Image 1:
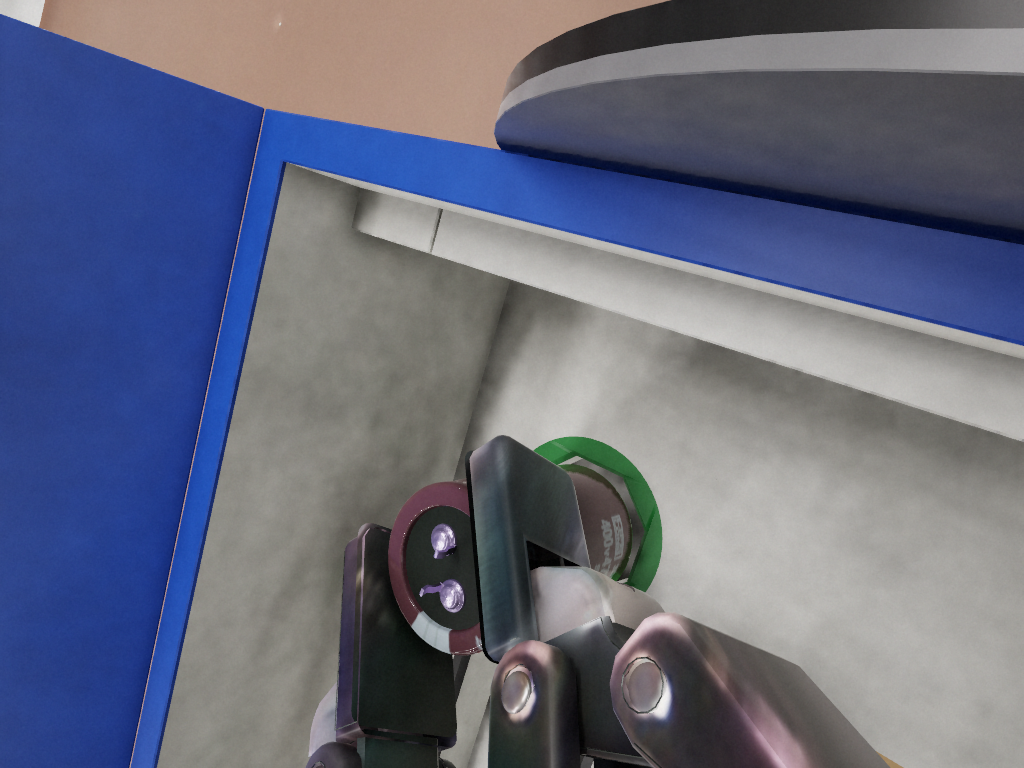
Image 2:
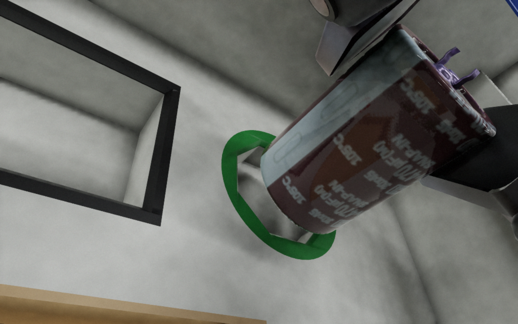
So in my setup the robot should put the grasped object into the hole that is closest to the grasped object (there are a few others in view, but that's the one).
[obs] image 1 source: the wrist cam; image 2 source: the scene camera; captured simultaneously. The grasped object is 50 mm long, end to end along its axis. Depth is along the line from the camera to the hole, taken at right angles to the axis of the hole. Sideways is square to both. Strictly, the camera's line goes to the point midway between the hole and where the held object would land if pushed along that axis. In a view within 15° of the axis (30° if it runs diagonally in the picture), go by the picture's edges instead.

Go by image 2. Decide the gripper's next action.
Shift the grasped object 3 mm toward the top of the picture. Then slide it straight in.
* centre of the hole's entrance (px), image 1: (576, 526)
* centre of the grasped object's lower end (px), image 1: (575, 528)
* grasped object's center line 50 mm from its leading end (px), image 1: (430, 573)
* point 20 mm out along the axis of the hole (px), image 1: (531, 541)
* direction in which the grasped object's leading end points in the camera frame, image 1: [0.58, 0.03, 0.81]
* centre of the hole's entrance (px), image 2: (283, 188)
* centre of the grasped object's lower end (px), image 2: (299, 187)
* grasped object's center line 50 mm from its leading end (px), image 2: (466, 61)
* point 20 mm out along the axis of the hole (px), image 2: (332, 150)
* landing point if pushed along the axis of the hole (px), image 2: (288, 195)
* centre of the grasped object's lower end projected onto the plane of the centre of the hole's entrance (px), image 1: (585, 525)
